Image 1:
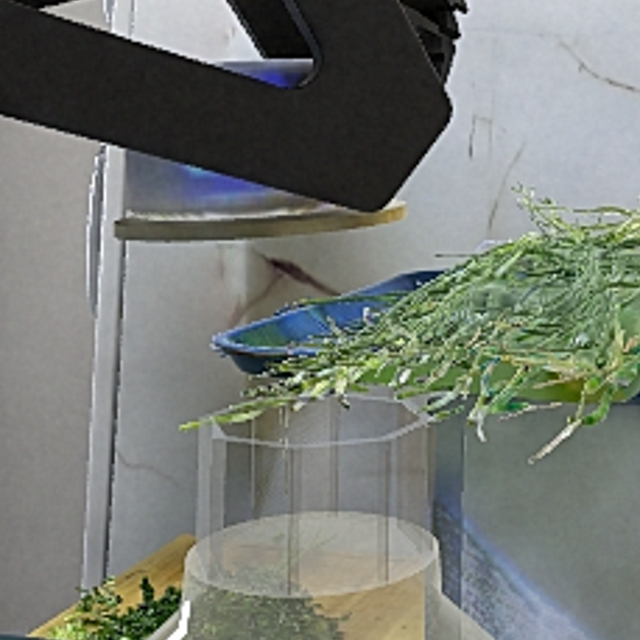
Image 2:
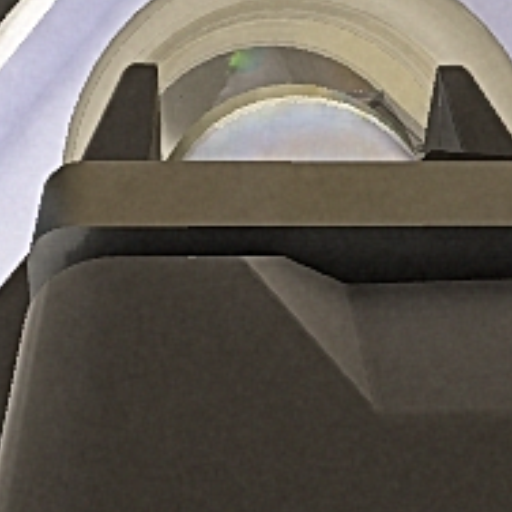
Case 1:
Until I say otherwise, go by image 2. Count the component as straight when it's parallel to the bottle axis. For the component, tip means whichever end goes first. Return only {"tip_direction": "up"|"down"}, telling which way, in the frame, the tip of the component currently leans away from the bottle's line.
{"tip_direction": "up"}
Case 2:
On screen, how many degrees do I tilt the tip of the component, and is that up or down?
4°, down
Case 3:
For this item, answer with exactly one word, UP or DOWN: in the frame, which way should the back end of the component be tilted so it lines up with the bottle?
UP
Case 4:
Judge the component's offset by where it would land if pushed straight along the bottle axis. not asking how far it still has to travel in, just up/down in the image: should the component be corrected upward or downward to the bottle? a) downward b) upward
b
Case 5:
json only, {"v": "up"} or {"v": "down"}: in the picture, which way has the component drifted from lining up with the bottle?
{"v": "down"}
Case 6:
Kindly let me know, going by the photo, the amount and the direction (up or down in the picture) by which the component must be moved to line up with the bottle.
Up, 5 mm
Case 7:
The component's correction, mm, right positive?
8 mm
